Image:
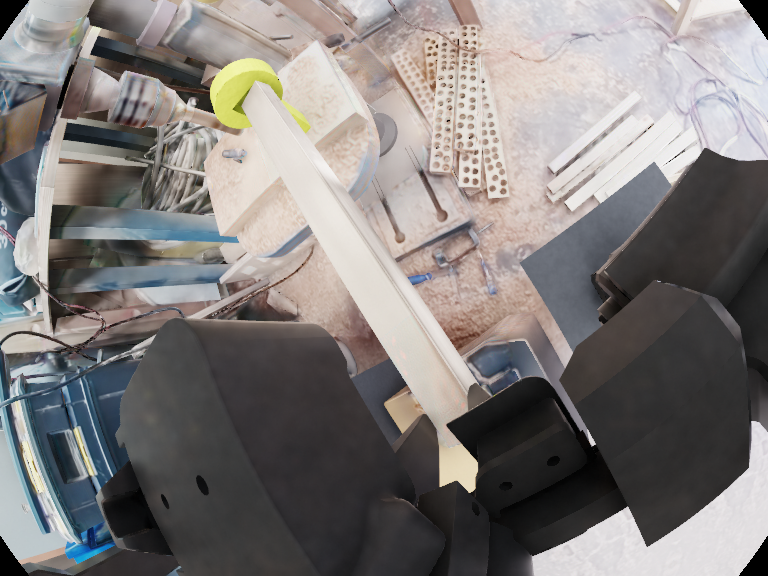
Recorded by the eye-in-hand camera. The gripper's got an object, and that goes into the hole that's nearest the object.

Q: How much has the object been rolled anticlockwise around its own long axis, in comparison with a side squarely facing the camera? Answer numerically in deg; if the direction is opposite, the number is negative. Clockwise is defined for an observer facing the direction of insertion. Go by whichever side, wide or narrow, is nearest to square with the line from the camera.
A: +34
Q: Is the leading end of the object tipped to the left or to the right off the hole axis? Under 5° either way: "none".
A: none
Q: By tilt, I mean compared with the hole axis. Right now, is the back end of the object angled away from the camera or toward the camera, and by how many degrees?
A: Toward the camera, 3 degrees
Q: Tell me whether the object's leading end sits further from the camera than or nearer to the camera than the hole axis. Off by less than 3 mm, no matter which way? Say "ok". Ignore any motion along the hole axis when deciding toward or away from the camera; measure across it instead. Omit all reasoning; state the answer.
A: nearer
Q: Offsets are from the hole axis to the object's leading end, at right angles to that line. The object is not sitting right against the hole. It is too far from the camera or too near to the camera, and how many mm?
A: Too near to the camera, by 6.1 mm.
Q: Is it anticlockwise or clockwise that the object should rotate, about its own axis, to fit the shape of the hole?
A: clockwise
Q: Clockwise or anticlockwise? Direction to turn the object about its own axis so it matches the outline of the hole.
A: clockwise
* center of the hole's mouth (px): (249, 100)
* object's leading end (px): (254, 95)
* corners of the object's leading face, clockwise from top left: (255, 80), (269, 84), (254, 109), (240, 106)
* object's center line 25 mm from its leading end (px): (262, 107)
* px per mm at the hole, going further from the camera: 0.8
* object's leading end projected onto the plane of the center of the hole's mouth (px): (253, 92)
